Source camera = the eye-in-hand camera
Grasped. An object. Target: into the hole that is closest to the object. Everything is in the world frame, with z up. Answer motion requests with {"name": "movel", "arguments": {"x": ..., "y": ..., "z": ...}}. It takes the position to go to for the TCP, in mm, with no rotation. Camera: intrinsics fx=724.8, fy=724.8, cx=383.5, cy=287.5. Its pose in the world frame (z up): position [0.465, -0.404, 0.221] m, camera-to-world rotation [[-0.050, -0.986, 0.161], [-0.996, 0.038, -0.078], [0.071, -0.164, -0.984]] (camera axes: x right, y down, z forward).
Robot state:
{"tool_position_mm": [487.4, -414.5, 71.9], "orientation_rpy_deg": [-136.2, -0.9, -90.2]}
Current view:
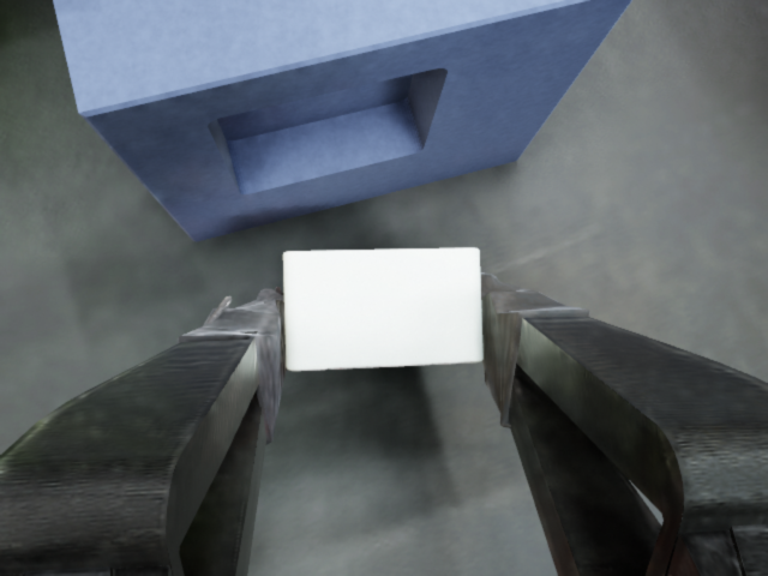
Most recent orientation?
[-136.2, -0.9, -90.2]
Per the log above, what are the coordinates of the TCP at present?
[487.4, -414.5, 71.9]
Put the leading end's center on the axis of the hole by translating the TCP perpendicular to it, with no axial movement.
{"name": "movel", "arguments": {"x": 486.8, "y": -411.8, "z": 82.2}}
